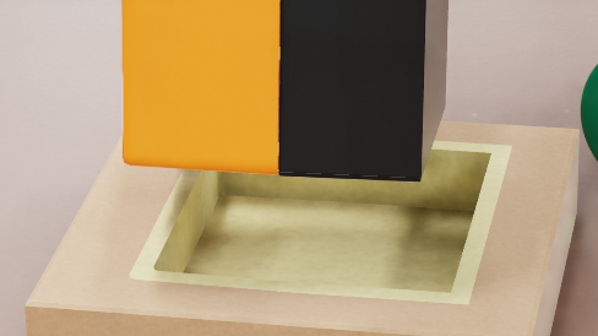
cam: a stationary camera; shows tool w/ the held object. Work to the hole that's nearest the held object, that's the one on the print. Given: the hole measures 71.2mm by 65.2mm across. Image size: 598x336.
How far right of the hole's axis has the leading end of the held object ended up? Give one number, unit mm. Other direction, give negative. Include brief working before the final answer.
Bottom at (291, 139), hole at (328, 209)
Gap along the axis ≈ 18.9 mm
Pushed straight in, it lands at (292, 216)
Its miss has a component of 35.7 px left
Scale that way ≈ 4.46 px/mm
Offset = 35.7 / 4.46 = 8.0 mm
So: -8.0
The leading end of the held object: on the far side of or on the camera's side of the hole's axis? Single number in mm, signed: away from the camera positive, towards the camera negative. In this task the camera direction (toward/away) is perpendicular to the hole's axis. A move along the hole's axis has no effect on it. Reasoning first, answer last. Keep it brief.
Bottom at (291, 139), hole at (328, 209)
Gap along the axis ≈ 18.9 mm
Pushed straight in, it lands at (292, 216)
Its miss has a component of 6.1 px towards the camera
Scale that way ≈ 1.97 px/mm
Offset = 6.1 / 1.97 = 3.1 mm
So: -3.1
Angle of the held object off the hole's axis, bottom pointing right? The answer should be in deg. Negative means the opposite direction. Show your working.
Bottom at (291, 139)
20 mm back along its center line: (292, 50)
If it were straight, that would be at (289, 56)
The difference has a component of 2.7 px right
At about 4.58 px/mm, that's 2.7 / 4.58 = 0.6 mm
Its rear end leans asin(0.6 / 20) = 2° that way, so its bottom points left
So: -2
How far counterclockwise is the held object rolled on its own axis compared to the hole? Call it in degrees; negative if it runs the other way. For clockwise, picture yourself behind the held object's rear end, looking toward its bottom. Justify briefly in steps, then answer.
Across its bottom, its midline runs from (150, 134) to (433, 145)
Matched to the hole, that would run from (151, 132) to (433, 147)
So it's rolled about 3° counterclockwise
So: 3
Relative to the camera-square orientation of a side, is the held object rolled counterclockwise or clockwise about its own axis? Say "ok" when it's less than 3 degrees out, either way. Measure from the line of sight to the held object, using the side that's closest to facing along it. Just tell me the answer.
Clockwise
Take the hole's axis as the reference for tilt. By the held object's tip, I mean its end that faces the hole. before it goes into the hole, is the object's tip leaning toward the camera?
yes
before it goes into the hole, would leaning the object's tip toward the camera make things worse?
yes
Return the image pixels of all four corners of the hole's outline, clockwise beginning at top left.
(218, 135), (491, 152), (450, 293), (151, 271)
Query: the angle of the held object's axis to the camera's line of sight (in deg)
77 degrees
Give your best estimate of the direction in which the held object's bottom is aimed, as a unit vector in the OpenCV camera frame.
[-0.01, 0.96, 0.27]
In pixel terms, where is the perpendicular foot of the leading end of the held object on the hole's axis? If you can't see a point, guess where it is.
(327, 133)
